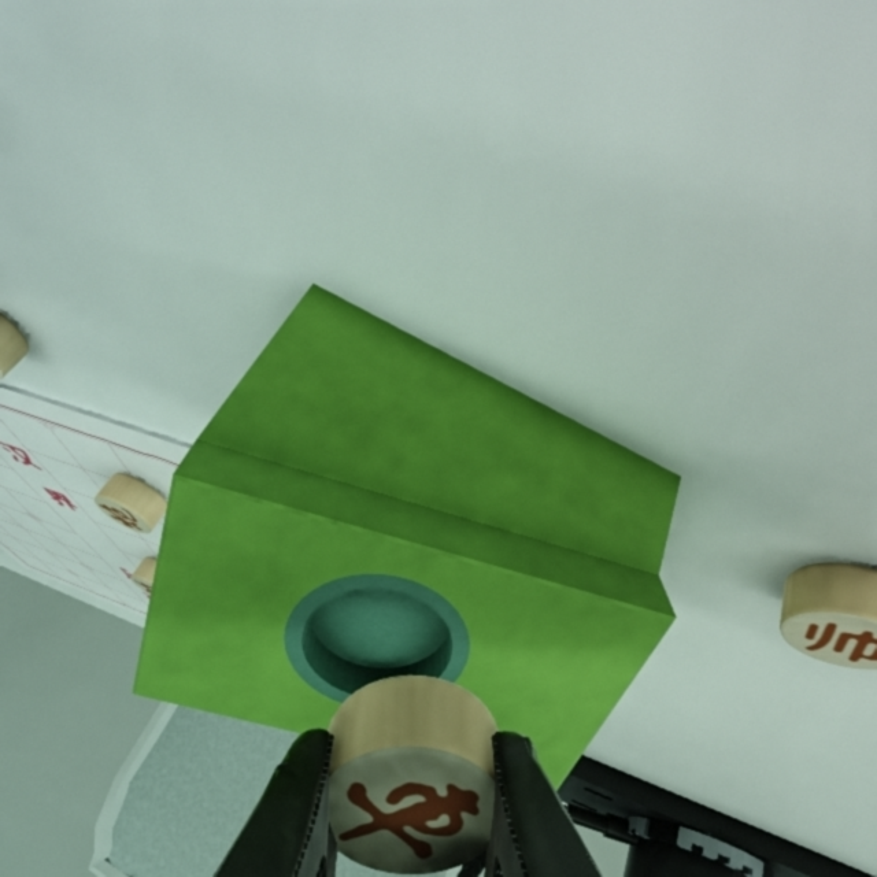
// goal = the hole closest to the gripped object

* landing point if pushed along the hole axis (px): [419, 618]
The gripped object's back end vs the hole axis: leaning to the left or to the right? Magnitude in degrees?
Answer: 0°
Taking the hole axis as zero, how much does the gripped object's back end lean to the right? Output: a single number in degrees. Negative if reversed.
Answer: 0
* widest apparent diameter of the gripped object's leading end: 170 px
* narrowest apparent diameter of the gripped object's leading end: 123 px
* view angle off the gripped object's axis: 48°
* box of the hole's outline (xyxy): [301, 588, 452, 698]
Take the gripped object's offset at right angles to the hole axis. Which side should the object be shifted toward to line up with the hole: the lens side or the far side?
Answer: the far side
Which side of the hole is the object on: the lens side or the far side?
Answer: the lens side
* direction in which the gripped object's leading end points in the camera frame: [0.00, -0.42, 0.91]
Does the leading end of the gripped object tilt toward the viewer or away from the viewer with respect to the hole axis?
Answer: away
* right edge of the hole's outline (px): [452, 652]
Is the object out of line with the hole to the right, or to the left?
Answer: right
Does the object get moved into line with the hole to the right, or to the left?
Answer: left
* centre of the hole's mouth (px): [377, 646]
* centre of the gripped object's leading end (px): [413, 736]
